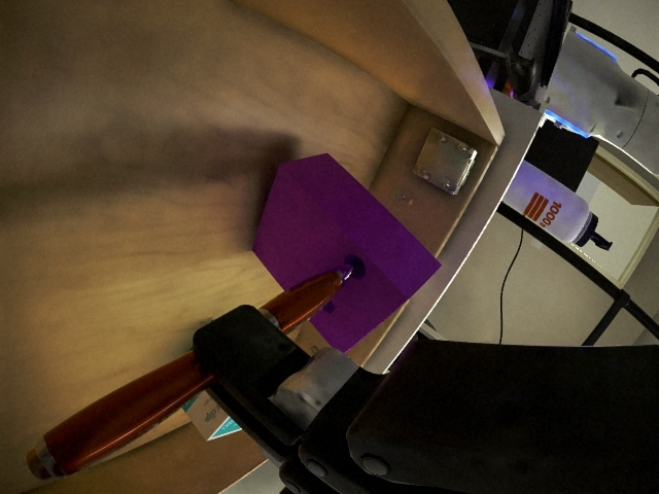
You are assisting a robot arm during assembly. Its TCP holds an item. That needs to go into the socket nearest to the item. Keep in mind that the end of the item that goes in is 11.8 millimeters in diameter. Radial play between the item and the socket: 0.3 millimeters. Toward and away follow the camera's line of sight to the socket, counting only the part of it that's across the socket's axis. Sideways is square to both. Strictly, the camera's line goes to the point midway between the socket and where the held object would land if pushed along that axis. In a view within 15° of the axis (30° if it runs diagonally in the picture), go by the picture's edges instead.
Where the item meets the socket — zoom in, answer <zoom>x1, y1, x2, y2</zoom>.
<zoom>250, 250, 370, 370</zoom>
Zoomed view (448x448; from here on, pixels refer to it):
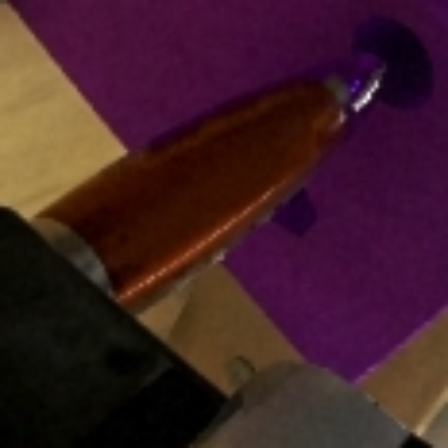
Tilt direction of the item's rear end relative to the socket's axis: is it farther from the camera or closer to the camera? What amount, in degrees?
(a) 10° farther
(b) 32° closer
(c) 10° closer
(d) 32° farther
c
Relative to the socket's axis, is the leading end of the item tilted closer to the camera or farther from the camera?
Farther
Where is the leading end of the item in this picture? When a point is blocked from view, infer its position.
[377, 69]
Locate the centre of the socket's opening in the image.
[392, 63]
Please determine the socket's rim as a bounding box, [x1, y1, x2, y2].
[352, 16, 433, 109]
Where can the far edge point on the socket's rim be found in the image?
[363, 82]
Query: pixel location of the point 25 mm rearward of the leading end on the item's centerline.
[254, 150]
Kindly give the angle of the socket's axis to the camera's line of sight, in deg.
47
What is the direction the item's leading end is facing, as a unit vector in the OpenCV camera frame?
[0.55, -0.28, 0.78]
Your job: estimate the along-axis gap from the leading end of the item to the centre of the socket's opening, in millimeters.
2.1
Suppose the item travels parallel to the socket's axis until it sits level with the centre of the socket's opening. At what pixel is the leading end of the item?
[387, 62]
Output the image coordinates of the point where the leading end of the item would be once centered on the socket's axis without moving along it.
[381, 70]
